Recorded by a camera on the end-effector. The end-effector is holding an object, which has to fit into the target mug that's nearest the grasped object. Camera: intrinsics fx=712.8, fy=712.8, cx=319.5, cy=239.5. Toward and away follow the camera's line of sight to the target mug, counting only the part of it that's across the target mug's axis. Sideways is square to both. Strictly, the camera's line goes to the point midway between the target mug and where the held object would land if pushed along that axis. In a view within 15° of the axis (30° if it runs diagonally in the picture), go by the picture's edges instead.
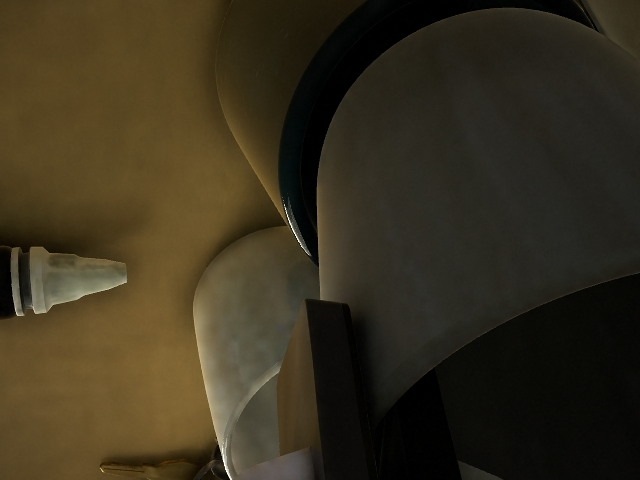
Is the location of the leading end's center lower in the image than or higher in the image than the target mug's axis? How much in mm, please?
2.5 mm higher
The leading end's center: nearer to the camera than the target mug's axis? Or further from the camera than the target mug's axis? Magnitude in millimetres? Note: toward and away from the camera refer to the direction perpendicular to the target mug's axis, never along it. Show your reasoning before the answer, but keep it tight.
Leading end at x=475, y=157, target mug at x=456, y=154
Gap along the axis ≈ 14.9 mm
Pushed straight in, it lands at x=448, y=136
Its miss has a component of 18.2 px nearer to the camera
Scale that way ≈ 3.15 px/mm
Offset = 18.2 / 3.15 = 5.8 mm
So: 5.8 mm nearer
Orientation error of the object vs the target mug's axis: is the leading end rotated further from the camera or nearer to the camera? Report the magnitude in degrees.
2 deg further
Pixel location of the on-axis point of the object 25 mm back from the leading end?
x=506, y=222
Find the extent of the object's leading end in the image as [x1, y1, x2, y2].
[320, 5, 631, 272]
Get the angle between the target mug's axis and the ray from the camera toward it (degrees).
36
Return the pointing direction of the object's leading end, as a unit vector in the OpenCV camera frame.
[-0.10, -0.64, 0.76]
